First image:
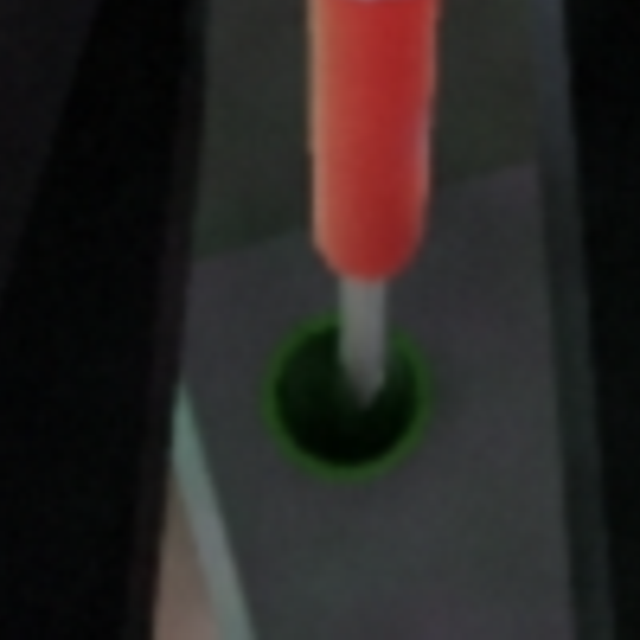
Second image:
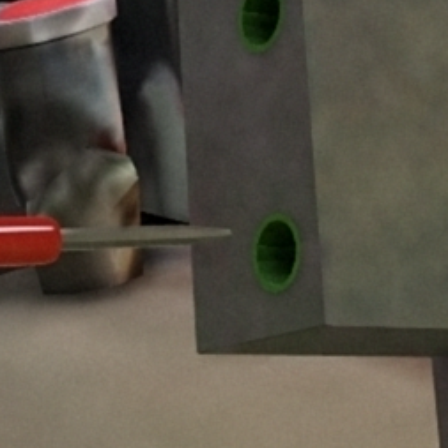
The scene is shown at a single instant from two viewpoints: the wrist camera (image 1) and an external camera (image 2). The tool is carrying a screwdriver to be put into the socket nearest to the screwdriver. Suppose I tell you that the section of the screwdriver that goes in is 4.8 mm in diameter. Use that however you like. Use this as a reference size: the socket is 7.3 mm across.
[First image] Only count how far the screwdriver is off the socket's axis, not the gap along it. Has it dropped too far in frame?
Yes
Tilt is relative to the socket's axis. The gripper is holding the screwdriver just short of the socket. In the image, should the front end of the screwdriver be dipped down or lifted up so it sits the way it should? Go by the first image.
up
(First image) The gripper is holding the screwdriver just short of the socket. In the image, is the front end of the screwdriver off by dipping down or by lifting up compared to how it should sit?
down
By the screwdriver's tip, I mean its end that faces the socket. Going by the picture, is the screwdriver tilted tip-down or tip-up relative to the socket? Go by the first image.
tip-down
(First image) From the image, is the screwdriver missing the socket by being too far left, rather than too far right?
No
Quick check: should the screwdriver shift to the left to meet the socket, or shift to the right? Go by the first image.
It should shift to the left.
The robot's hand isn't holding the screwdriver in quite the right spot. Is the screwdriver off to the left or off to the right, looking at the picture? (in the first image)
It's off to the right.
